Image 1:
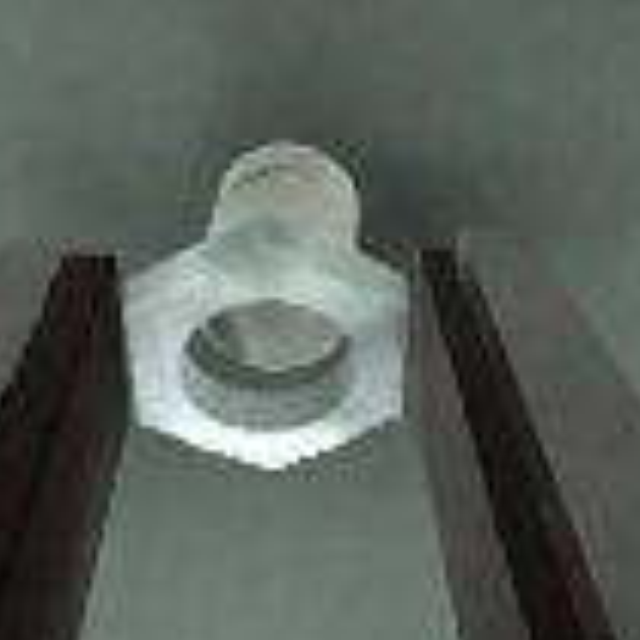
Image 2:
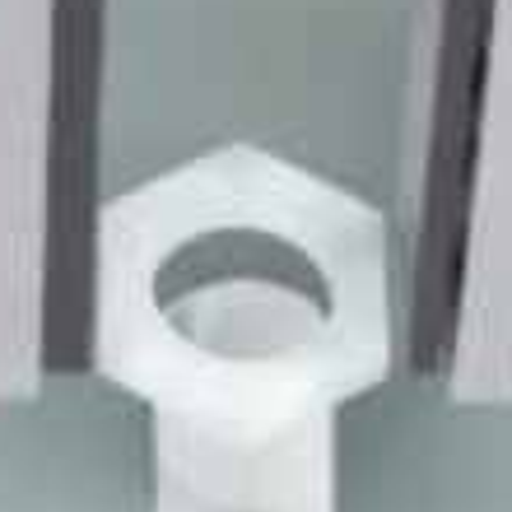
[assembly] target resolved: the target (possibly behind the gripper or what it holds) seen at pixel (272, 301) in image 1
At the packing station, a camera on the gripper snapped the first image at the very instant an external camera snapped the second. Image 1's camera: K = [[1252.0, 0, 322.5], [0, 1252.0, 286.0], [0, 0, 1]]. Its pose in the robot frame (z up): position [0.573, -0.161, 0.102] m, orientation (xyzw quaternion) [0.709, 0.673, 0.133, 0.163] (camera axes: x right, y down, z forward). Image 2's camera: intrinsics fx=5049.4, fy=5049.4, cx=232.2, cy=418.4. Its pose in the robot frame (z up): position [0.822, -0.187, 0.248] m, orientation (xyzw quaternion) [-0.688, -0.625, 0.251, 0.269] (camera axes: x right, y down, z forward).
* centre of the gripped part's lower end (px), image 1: x=268, y=331
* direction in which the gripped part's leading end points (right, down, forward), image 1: [-0.04, -0.64, 0.77]
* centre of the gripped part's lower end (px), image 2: x=240, y=307
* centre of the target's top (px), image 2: x=242, y=336
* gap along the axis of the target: 3 mm
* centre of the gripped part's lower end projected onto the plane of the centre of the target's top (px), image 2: x=240, y=344
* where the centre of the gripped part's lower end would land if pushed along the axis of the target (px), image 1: x=271, y=310

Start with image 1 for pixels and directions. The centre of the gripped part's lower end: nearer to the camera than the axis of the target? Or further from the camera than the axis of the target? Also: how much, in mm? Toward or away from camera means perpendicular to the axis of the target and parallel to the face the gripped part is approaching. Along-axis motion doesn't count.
1 mm further

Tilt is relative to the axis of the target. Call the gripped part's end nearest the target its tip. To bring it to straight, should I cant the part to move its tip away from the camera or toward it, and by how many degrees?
Tip away from the camera, 15°

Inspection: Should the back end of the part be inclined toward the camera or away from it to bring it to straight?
The back end should be inclined 15° toward the camera.

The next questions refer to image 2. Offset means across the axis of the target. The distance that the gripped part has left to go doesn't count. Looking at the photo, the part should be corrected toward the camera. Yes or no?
No

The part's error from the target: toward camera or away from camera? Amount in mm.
Toward camera, 1 mm.
